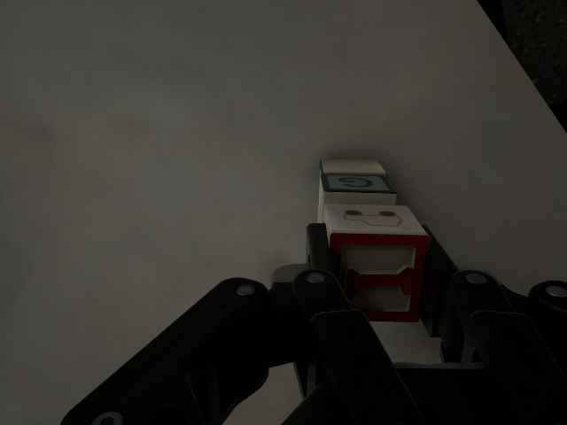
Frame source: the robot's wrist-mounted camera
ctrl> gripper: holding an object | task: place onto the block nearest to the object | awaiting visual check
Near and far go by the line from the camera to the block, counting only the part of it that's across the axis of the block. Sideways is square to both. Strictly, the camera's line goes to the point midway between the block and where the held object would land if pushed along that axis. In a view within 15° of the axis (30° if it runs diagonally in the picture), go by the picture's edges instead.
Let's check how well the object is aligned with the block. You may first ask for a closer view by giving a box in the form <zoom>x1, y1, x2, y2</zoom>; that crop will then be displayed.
<zoom>280, 140, 450, 310</zoom>
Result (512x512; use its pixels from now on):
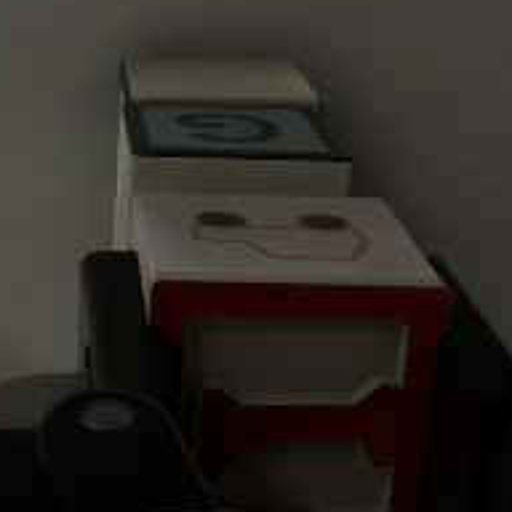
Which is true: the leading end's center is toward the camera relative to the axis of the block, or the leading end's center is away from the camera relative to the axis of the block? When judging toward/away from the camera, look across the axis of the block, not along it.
toward
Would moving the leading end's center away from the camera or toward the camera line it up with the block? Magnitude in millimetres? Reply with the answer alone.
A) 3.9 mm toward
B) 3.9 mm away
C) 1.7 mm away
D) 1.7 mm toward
C
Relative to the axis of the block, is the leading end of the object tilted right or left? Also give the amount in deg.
0°
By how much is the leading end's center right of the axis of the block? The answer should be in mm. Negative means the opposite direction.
-0.4
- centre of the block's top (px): (235, 261)
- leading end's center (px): (249, 310)
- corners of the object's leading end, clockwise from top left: (133, 189), (385, 196), (360, 424), (121, 417)
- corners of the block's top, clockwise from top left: (130, 151), (356, 157), (335, 366), (119, 359)
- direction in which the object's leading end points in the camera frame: [0.02, -0.32, 0.95]
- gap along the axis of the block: 22.1 mm
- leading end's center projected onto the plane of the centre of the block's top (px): (228, 250)
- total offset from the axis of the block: 1.8 mm
